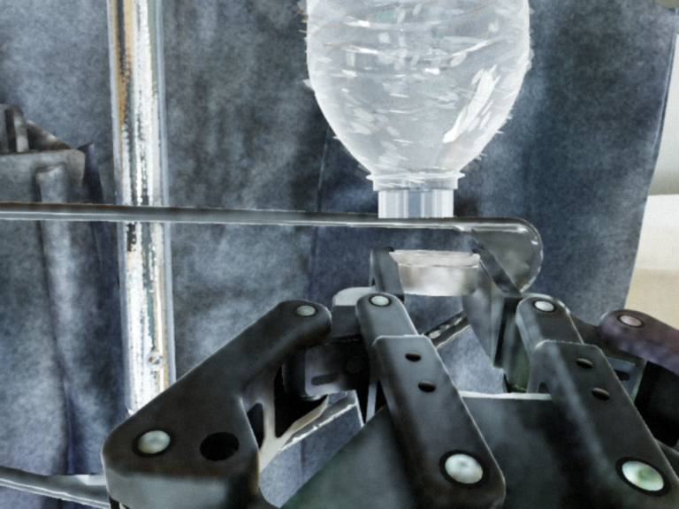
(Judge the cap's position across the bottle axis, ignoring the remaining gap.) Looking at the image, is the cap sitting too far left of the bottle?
No
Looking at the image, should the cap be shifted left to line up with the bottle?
Yes
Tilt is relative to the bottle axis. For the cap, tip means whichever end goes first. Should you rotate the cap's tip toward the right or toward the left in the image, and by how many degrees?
Toward the left, 2°
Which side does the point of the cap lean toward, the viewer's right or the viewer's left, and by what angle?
The viewer's right, 2°
